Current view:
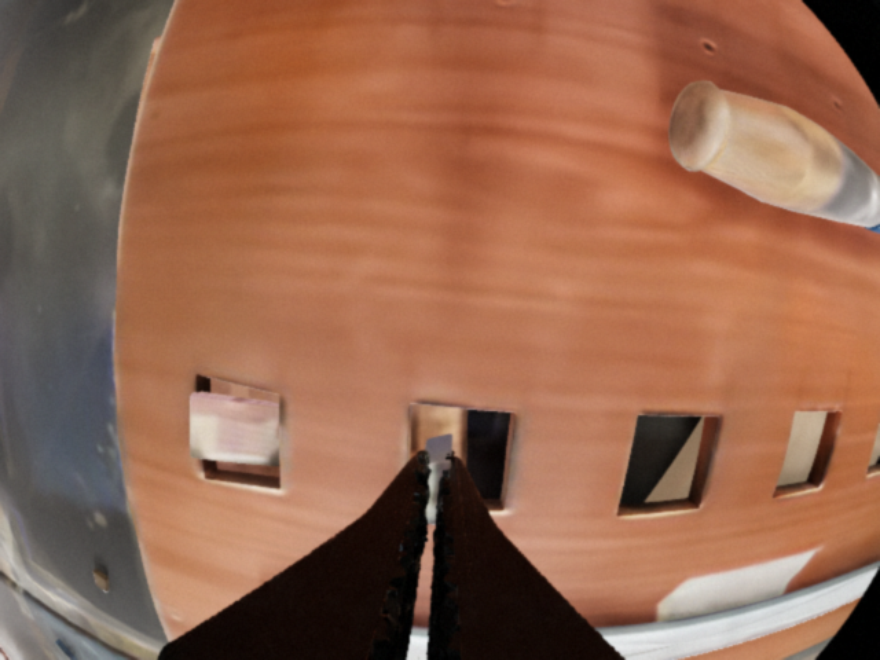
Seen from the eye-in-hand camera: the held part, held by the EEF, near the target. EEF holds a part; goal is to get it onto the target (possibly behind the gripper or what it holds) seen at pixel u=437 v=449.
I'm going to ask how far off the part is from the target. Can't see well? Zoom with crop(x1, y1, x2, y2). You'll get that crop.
crop(300, 290, 550, 540)
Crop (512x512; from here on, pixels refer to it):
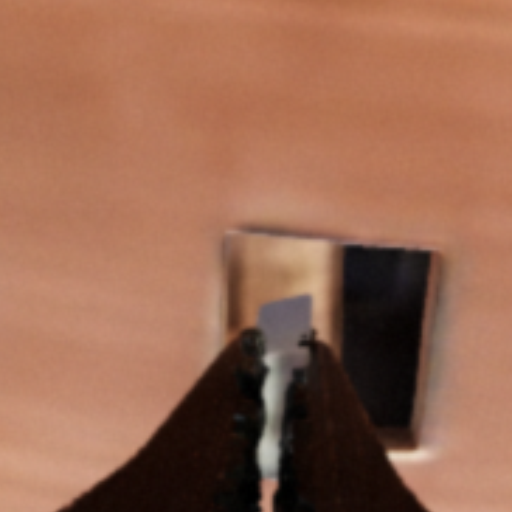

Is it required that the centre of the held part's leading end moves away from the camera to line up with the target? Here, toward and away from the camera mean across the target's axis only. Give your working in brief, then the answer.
Leading end at x=280, y=355, target at x=282, y=325
Gap along the axis ≈ 29.9 mm
Pushed straight on, it lands at x=287, y=279
Its miss has a component of 46.1 px toward the camera
Scale that way ≈ 6.02 px/mm
Offset = 46.1 / 6.02 = 7.7 mm
=> Yes

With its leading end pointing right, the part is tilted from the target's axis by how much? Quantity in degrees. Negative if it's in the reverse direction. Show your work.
Leading end at x=280, y=355
10 mm back along its center line: x=275, y=405
If it were straight, that would be at x=277, y=389
The difference has a component of 0.4 px left
At about 9.08 px/mm, that's 0.4 / 9.08 = 0.0 mm
Its back end leans asin(0.0 / 10) = 0° that way
=> 0

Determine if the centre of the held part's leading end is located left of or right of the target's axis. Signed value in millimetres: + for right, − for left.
0.2

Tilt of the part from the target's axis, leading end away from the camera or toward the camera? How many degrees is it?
12° toward

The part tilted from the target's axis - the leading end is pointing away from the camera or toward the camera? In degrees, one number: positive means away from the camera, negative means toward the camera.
-12
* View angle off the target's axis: 21°
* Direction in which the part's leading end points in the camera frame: [0.05, -0.28, 0.96]
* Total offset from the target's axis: 7.7 mm
